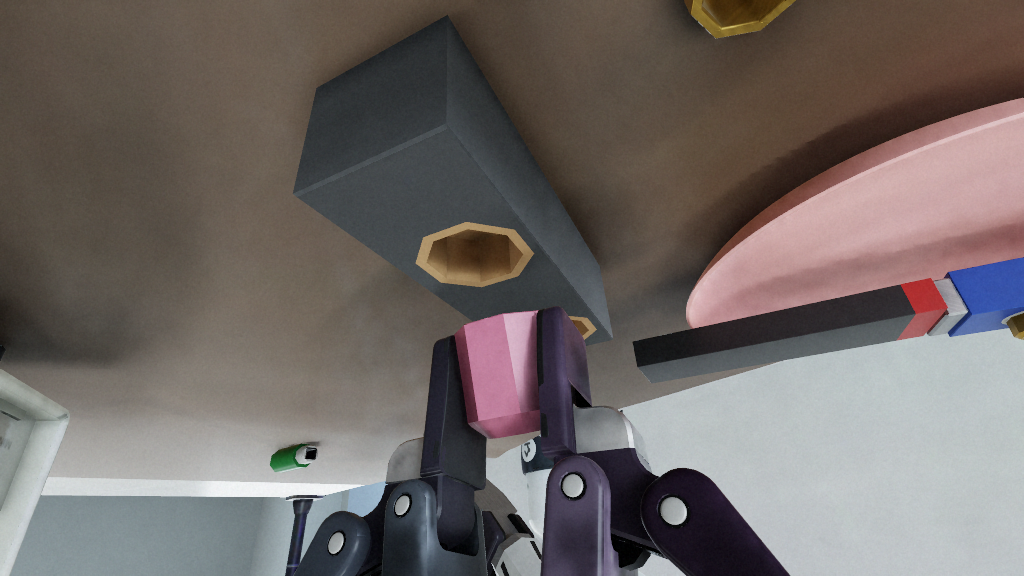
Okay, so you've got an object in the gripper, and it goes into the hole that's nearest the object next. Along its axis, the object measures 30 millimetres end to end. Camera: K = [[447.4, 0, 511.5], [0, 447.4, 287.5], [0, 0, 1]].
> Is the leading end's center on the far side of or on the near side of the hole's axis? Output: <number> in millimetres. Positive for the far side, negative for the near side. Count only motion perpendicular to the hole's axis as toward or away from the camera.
-5.1

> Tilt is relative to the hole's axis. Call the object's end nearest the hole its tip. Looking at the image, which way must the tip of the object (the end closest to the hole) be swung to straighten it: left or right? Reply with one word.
right

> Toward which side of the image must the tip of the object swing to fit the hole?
Right

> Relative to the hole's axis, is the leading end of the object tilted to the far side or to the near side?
near side

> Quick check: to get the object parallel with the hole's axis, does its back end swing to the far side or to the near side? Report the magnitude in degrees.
13° to the near side
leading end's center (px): (505, 324)
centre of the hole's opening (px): (474, 258)
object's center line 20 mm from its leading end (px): (517, 394)
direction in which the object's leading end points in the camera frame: [-0.18, -0.95, 0.28]
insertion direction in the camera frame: [-0.06, -0.87, 0.48]
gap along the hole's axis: 26.5 mm
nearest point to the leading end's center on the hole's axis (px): (476, 333)
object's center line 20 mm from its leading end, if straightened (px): (509, 393)
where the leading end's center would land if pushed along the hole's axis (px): (500, 248)
